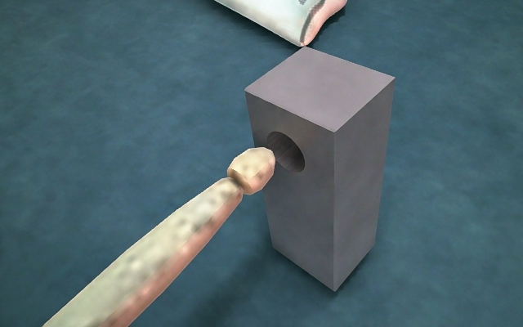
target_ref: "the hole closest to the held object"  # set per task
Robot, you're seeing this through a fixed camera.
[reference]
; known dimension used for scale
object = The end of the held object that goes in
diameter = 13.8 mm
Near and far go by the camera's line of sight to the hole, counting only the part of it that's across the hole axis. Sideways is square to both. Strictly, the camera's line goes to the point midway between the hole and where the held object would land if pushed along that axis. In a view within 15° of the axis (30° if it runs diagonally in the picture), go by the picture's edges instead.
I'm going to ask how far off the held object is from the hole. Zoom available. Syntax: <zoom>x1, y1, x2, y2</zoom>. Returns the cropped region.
<zoom>120, 60, 330, 270</zoom>
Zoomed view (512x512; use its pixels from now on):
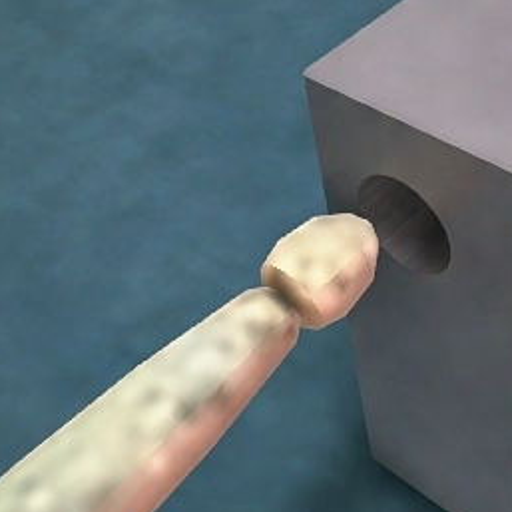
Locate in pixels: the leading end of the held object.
[368, 225]
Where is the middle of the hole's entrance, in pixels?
[403, 225]
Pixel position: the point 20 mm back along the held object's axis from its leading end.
[271, 316]
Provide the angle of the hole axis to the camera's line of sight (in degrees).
59°
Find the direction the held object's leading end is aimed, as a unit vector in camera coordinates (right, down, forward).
[0.67, -0.63, 0.40]
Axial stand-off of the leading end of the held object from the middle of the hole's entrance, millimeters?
1.4 mm
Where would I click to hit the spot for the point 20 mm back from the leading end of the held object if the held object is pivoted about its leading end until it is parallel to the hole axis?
[268, 309]
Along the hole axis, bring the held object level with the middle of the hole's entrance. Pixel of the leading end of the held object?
[374, 220]
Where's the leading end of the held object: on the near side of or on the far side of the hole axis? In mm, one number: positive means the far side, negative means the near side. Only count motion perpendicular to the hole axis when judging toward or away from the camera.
5.1
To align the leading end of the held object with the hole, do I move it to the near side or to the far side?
near side
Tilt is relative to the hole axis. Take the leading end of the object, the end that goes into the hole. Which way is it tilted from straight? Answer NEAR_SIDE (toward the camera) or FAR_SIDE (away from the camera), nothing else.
NEAR_SIDE
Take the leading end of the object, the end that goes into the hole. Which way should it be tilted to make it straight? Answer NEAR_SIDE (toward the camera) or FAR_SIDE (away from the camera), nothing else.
FAR_SIDE
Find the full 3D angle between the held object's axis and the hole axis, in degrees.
4°
